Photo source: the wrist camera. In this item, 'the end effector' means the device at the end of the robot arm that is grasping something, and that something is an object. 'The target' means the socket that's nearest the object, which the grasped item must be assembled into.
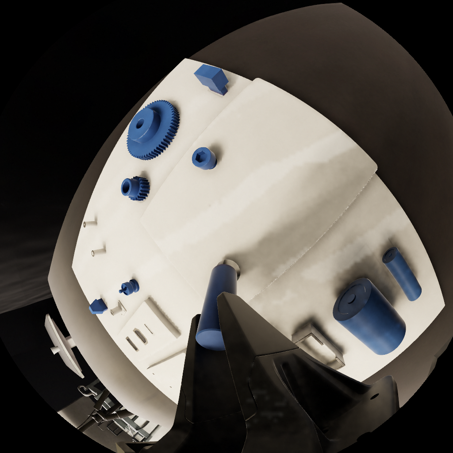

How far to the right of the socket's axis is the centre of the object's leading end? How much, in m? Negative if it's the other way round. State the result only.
0.0000

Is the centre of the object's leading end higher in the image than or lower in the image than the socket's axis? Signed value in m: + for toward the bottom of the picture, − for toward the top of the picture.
-0.0004

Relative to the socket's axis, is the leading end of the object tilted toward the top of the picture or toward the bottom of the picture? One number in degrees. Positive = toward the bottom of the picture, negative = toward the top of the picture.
-14

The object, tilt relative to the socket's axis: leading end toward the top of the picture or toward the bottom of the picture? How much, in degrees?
Up, 14°

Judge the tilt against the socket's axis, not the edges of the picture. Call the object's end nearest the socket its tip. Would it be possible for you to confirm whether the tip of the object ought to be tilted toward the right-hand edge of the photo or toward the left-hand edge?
It ought to be tilted toward the right-hand edge.

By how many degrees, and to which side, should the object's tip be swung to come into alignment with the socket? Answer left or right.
15 degrees, right
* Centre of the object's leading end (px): [224, 274]
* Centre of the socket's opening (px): [227, 271]
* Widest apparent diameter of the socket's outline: 25 px
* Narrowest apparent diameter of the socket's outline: 23 px
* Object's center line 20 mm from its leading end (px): [221, 295]
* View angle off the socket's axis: 26°
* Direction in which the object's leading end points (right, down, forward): [0.06, -0.31, 0.95]
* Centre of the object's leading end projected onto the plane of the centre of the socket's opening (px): [227, 271]
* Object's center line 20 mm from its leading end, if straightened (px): [210, 286]
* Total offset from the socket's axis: 0.0004 m
